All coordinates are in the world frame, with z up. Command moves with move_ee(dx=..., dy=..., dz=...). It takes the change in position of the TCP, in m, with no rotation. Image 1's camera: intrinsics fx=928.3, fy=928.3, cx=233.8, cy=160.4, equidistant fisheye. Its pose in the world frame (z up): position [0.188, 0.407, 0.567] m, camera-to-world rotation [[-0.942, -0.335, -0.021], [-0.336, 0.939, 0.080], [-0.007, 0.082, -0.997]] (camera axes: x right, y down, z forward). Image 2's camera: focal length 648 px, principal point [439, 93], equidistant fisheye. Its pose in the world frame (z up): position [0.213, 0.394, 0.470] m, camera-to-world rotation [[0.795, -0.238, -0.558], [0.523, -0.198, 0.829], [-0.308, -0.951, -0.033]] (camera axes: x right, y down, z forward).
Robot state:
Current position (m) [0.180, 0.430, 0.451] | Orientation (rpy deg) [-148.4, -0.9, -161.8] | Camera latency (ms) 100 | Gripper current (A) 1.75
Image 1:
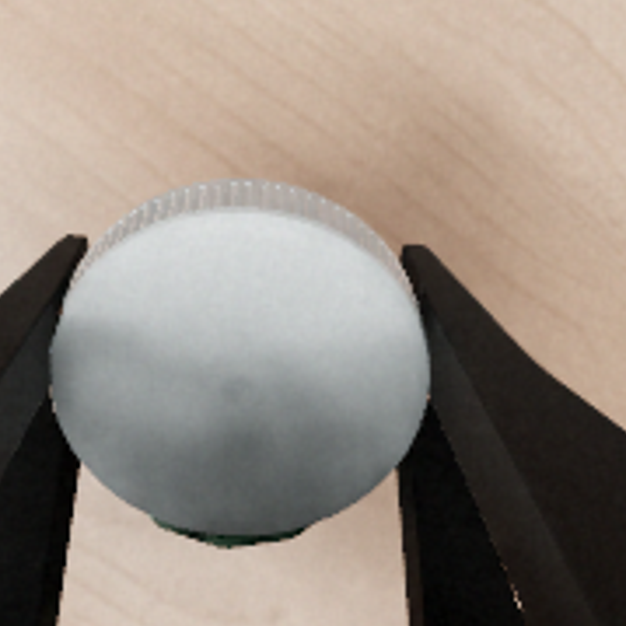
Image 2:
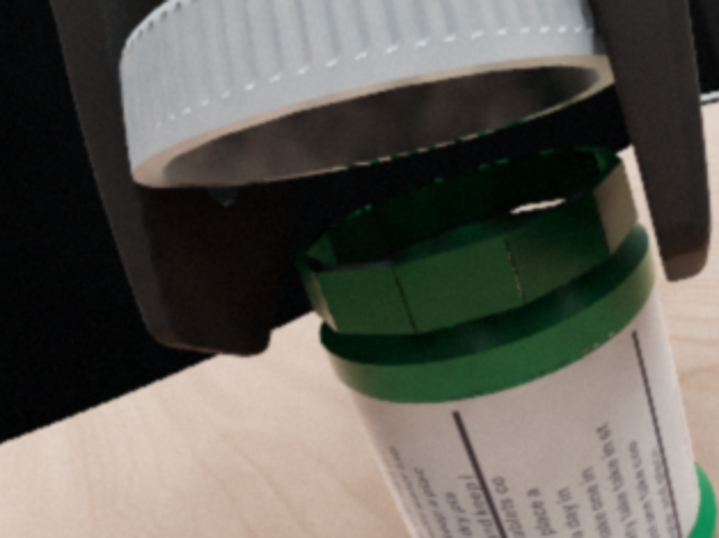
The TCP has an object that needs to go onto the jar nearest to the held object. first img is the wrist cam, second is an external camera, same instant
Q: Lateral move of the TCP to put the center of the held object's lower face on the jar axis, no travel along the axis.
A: move_ee(dx=-0.004, dy=0.013, dz=0.000)

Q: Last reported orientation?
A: [-148.4, -0.9, -161.8]

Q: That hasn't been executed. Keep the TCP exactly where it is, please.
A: move_ee(dx=0.000, dy=0.000, dz=0.000)
